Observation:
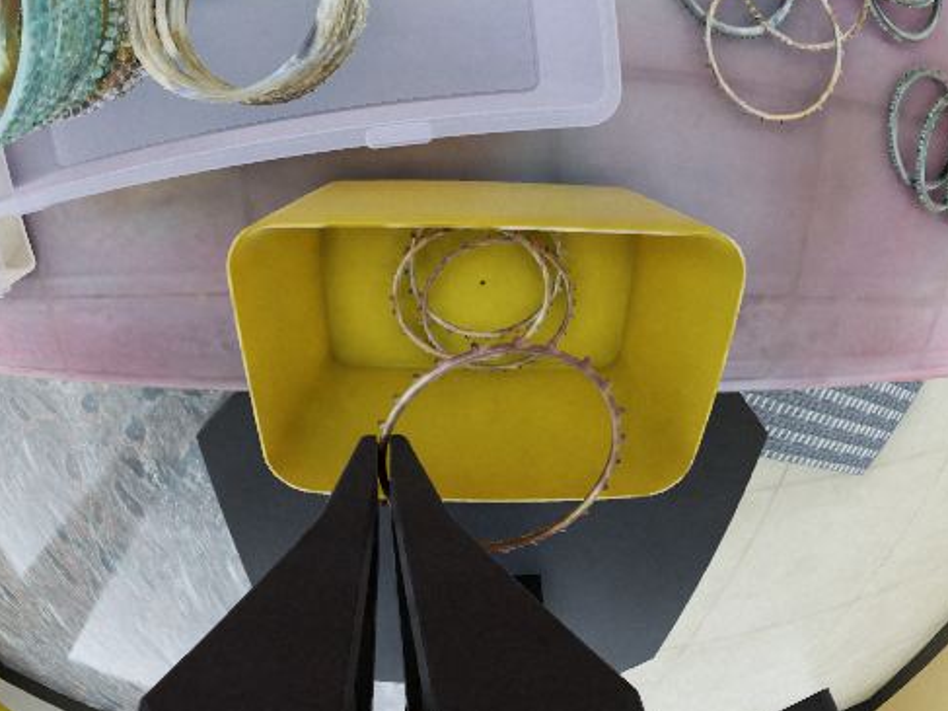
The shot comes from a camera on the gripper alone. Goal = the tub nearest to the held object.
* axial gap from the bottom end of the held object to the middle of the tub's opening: 20.6 mm
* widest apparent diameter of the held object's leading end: 258 px
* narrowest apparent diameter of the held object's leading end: 207 px
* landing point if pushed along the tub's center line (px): (497, 402)
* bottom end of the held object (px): (502, 456)

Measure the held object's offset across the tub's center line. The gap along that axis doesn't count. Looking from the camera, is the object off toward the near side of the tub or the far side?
Far side

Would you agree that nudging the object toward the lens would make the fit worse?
No
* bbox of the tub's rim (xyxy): [226, 227, 749, 490]
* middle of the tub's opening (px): (489, 384)

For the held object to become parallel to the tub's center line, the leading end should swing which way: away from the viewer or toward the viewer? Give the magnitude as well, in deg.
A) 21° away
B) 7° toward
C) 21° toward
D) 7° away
B

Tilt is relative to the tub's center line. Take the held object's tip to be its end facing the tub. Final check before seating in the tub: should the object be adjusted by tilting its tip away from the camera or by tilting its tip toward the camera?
It should be adjusted by tilting its tip 7° toward the camera.

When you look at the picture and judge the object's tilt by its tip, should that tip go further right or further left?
The tip should go further right.

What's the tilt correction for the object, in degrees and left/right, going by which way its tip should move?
8° right
